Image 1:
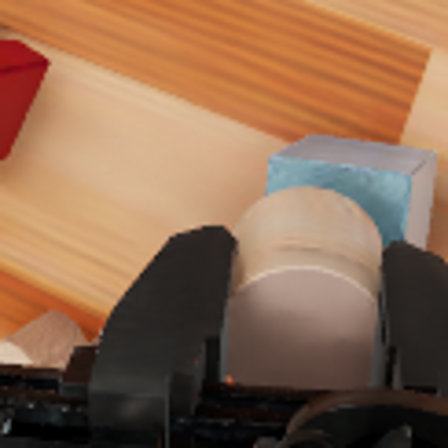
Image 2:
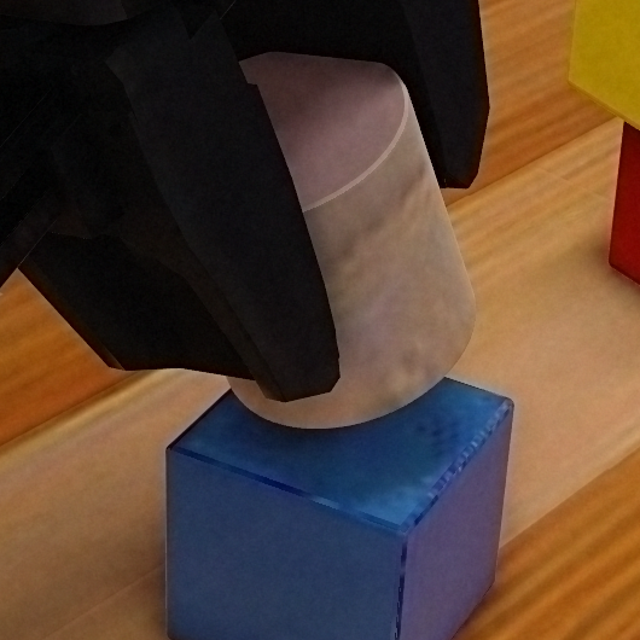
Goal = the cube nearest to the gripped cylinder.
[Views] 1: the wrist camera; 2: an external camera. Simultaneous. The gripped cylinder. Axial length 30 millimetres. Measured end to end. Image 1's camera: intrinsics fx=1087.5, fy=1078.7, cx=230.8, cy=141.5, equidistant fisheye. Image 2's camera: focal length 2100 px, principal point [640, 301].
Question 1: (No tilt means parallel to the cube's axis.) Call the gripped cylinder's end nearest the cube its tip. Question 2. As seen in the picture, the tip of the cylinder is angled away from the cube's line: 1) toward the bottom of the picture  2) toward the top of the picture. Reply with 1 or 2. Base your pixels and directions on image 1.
2
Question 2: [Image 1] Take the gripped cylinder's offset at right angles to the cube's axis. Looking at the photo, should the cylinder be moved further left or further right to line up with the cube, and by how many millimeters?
Further right, 2.0 mm
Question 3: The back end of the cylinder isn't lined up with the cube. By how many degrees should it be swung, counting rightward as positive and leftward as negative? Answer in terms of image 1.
-16°
